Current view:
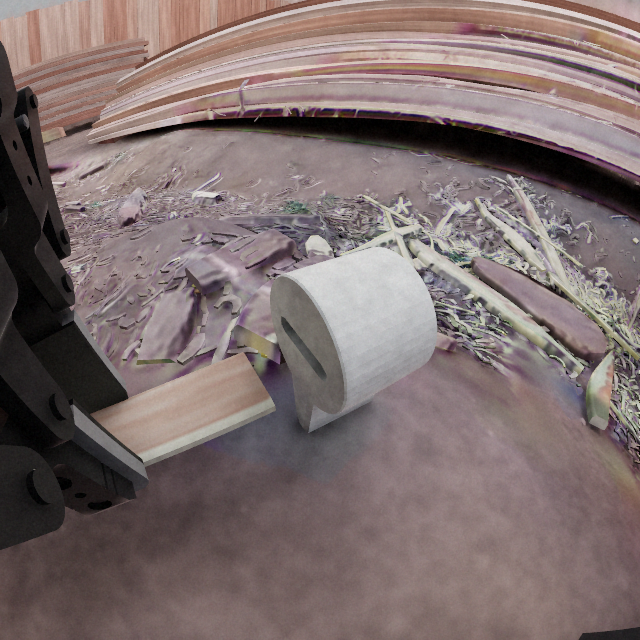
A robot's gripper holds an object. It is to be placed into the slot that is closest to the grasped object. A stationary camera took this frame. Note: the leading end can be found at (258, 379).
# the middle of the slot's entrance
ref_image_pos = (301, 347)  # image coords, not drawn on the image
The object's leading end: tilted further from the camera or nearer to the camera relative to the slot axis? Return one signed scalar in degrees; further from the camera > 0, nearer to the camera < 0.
-1

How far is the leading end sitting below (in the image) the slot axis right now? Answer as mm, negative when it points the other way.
3.9

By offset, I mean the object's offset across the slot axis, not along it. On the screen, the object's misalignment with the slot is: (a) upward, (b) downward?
(b) downward

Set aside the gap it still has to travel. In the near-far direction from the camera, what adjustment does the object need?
Move it nearer the camera.

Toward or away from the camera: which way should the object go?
Toward the camera

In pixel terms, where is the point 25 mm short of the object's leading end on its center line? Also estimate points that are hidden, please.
(187, 409)

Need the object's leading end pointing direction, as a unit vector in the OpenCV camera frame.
[0.85, -0.34, 0.40]

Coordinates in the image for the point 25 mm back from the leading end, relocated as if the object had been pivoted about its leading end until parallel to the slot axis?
(187, 409)

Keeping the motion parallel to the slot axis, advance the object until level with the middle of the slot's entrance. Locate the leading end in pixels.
(290, 365)
